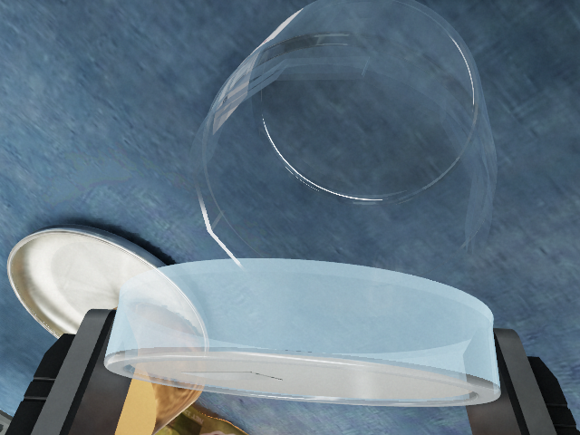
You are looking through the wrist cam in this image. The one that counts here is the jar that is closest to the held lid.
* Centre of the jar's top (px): (326, 214)
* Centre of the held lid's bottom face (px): (302, 322)
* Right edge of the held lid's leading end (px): (474, 337)
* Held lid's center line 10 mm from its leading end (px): (299, 365)
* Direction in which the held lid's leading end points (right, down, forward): [0.07, -0.89, 0.44]
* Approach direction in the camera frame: [0.26, -0.60, 0.76]
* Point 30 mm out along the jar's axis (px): (298, 297)
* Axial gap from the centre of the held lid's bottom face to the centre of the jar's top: 25.3 mm
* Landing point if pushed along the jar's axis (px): (323, 252)
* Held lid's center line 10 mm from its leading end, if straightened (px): (291, 357)
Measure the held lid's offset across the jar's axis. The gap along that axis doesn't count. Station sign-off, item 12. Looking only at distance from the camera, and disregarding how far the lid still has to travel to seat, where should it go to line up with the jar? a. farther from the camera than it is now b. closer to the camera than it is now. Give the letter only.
b
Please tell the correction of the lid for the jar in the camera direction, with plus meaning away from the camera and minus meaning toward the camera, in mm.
-13.7 mm
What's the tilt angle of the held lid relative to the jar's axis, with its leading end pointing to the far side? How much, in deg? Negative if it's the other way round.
-24
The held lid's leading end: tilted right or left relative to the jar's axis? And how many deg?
Left, 14°
